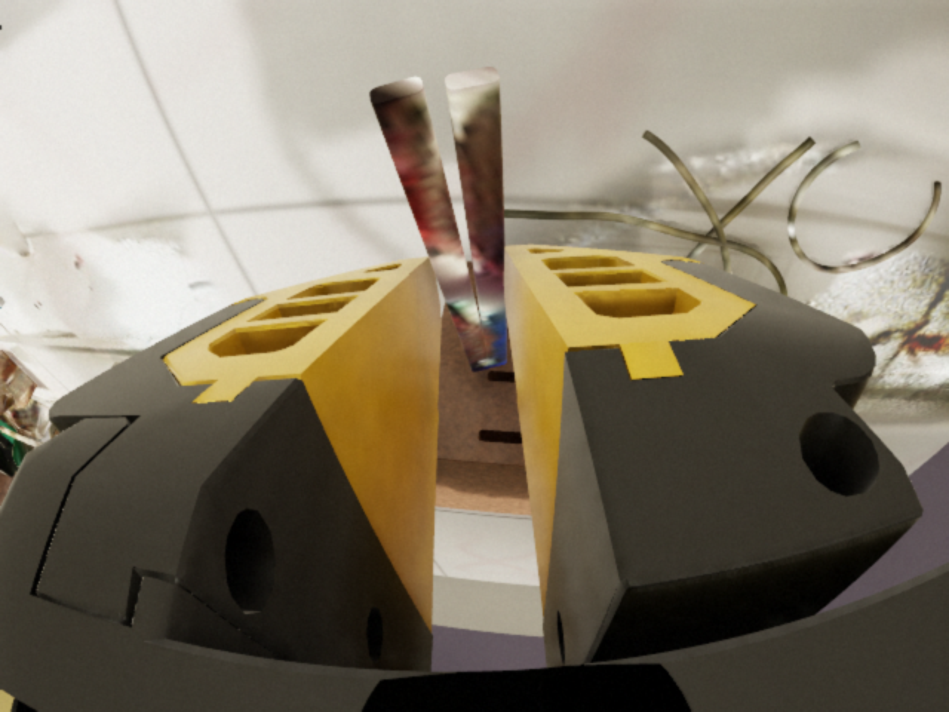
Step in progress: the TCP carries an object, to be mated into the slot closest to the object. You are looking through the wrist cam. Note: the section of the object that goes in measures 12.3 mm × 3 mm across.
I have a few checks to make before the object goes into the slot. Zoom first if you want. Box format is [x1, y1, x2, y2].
[380, 200, 570, 390]
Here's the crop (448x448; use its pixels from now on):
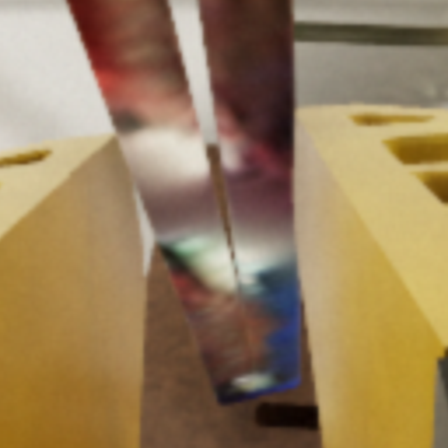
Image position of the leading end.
[257, 386]
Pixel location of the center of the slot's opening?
[304, 416]
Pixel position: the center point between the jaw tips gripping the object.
[220, 200]
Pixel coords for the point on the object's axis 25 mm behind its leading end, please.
[244, 317]
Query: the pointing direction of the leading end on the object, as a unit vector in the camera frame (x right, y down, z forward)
[0.08, 0.31, 0.95]
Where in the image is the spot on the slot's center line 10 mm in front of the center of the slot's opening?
[301, 370]
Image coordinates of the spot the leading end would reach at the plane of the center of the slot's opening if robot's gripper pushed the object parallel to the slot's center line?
[260, 407]
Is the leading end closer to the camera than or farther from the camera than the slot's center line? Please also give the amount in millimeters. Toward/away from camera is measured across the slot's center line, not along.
2.1 mm farther
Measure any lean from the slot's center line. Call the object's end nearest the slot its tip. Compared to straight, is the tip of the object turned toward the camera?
No
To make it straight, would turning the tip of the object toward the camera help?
Yes
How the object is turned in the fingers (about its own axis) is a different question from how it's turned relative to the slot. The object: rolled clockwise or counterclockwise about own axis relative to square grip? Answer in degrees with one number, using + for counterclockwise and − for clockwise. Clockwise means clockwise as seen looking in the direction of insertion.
10
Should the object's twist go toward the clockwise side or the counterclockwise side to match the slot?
clockwise
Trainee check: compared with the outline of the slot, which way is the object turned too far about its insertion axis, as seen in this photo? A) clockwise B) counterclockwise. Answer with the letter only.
B
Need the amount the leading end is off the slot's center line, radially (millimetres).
6.0
